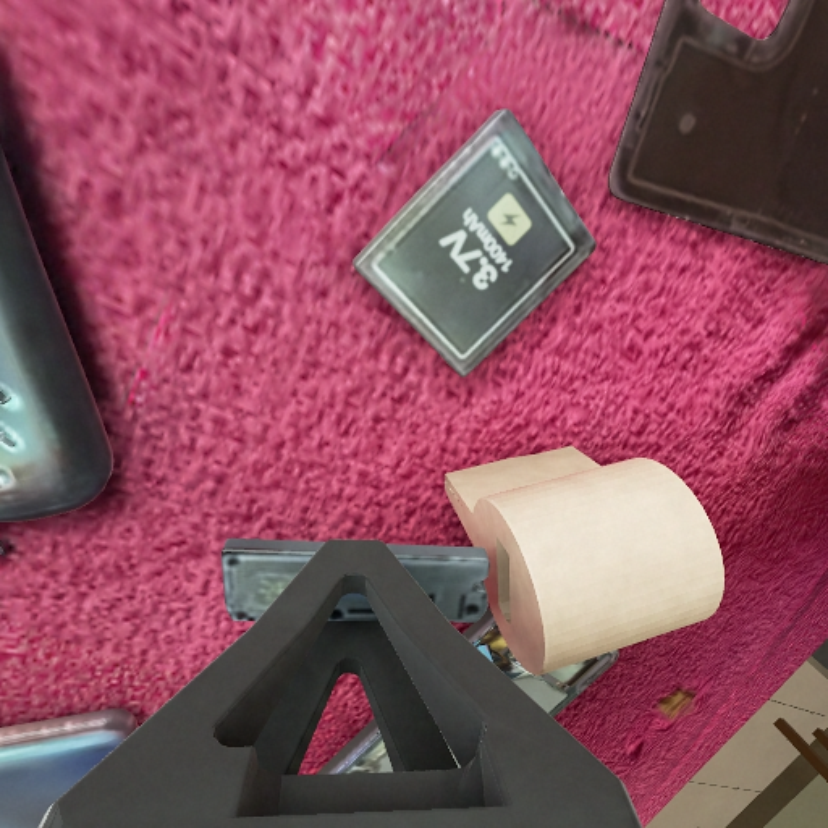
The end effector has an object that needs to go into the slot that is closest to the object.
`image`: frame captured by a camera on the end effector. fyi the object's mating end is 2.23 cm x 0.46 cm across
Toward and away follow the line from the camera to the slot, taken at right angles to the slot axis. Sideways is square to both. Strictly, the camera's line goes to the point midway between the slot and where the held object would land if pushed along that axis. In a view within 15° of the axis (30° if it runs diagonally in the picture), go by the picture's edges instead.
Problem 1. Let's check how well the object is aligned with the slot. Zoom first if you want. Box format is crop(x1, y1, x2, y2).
crop(210, 398, 640, 828)
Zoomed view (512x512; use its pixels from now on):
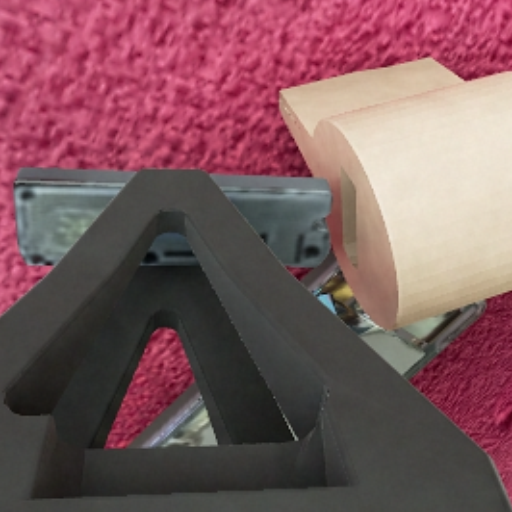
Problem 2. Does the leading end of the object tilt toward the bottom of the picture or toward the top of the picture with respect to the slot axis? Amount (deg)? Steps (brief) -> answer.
Leading end at (331, 224)
50 mm back along its center line: (97, 221)
If it were straight, that would be at (100, 292)
The difference has a component of 69.5 px toward the top of the picture
At about 5.12 px/mm, that's 69.5 / 5.12 = 13.6 mm
Its back end leans asin(13.6 / 50) = 16° that way, so its leading end points toward the bottom of the picture
So: down, 16 deg
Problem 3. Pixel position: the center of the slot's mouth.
(349, 220)
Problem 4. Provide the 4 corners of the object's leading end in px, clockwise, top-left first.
(335, 183), (339, 196), (328, 264), (323, 249)
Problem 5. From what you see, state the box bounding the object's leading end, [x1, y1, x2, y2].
[323, 183, 339, 264]
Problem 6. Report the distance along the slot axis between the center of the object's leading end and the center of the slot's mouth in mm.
4.2 mm
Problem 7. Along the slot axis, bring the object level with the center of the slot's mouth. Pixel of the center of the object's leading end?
(349, 219)
